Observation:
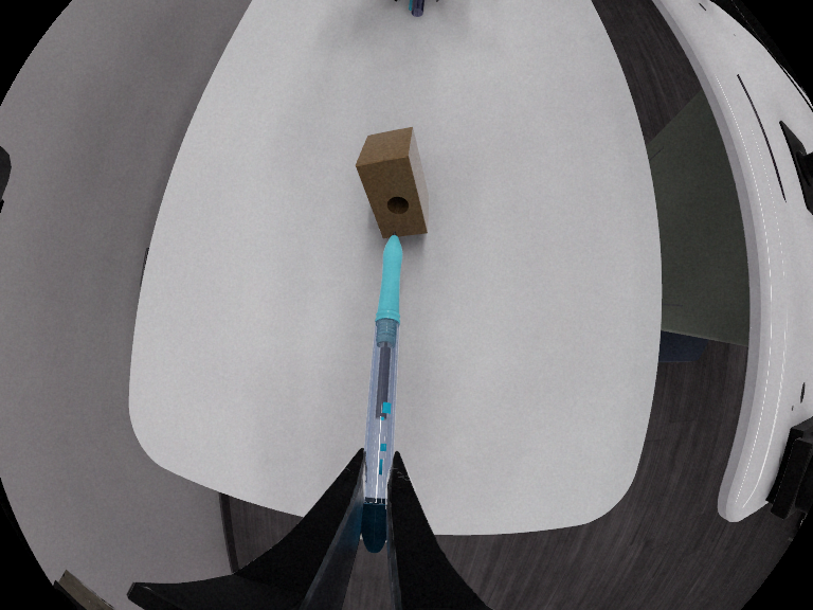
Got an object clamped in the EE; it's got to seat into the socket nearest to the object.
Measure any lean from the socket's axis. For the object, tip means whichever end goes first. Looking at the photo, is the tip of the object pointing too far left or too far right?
It's pointing too far left.

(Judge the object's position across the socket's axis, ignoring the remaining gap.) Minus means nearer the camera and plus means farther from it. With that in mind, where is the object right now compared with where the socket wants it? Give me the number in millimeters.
+10 mm

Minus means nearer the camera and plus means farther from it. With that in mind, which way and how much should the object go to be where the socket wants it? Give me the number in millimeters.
-10 mm
